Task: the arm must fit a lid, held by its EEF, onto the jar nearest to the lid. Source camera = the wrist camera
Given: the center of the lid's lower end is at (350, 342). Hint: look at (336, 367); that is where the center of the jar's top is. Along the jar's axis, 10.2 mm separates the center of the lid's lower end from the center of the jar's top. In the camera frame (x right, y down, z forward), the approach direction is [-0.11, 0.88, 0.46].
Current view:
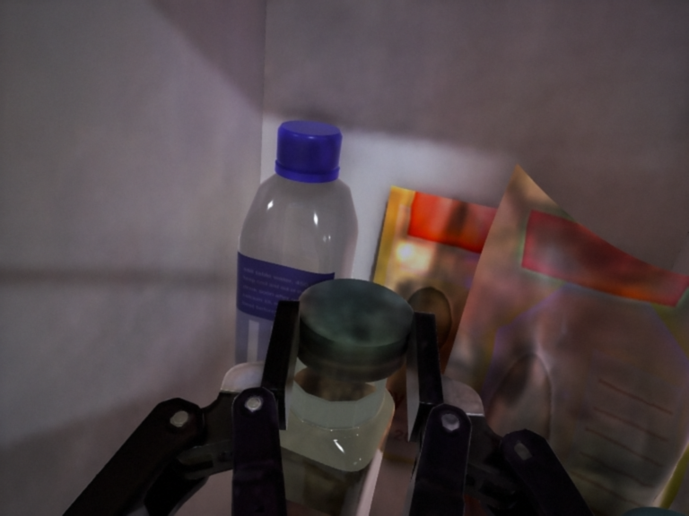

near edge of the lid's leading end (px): (345, 382)
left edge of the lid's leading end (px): (291, 333)
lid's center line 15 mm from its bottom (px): (355, 309)
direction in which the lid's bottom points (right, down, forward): [-0.13, 0.88, 0.45]
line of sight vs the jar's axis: 50.2°
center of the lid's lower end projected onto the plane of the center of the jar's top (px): (347, 363)
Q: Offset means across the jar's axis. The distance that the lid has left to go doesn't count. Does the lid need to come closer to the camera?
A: Yes.
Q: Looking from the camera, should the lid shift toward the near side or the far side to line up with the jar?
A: Near side
